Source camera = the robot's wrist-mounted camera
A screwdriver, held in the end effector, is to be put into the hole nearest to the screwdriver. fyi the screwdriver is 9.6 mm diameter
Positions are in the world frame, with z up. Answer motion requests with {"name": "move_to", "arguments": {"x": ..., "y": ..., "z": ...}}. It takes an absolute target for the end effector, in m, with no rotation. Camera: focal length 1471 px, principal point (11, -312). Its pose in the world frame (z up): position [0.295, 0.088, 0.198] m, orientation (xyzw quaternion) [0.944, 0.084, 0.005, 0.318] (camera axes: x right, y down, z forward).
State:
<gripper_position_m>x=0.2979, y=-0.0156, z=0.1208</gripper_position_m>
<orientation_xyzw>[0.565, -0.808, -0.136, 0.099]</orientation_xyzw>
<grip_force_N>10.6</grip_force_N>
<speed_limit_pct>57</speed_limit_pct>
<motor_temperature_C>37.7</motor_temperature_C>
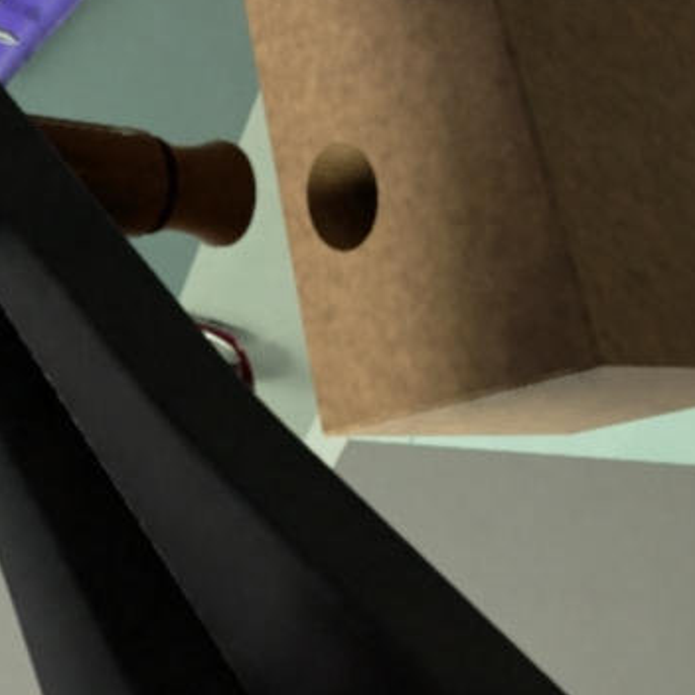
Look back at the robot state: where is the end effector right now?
x=0.2979, y=-0.0156, z=0.1208
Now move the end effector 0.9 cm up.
{"name": "move_to", "arguments": {"x": 0.2979, "y": -0.0156, "z": 0.1298}}
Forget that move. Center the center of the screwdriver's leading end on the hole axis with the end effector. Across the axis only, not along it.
{"name": "move_to", "arguments": {"x": 0.2940, "y": -0.0223, "z": 0.1154}}
